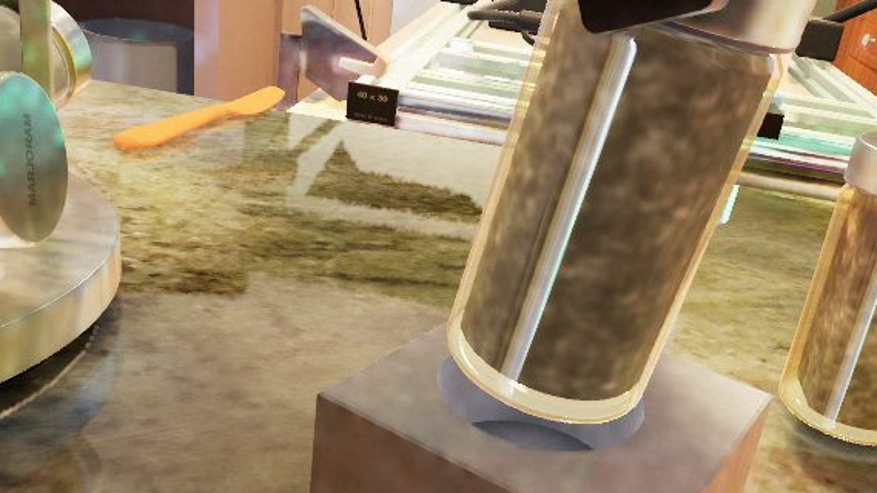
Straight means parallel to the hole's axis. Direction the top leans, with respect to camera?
Toward the camera.
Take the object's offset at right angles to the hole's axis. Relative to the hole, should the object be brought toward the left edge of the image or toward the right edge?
It should be brought toward the right edge.
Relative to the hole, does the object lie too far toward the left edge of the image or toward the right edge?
It lies too far toward the left edge.
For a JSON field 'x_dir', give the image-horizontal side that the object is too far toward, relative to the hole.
left
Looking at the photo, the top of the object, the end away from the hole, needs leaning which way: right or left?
left
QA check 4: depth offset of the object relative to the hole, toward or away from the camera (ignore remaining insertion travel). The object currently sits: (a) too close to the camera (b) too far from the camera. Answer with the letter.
a
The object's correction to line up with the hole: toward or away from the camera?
Away
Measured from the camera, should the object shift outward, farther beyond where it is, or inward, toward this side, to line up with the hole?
Outward
